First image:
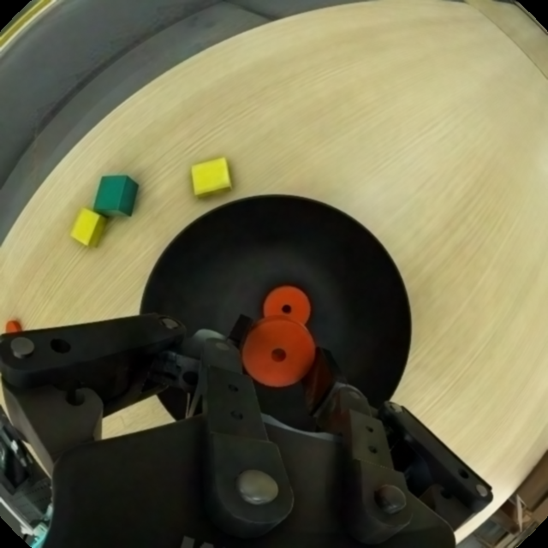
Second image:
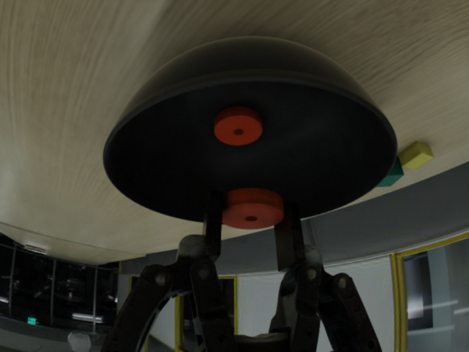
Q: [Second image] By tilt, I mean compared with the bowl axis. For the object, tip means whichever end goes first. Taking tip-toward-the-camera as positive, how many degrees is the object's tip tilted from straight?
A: -7 degrees
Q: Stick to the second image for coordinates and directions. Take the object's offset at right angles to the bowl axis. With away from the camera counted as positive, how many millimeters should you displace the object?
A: 1 mm
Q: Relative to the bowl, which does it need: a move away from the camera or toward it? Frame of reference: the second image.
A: away
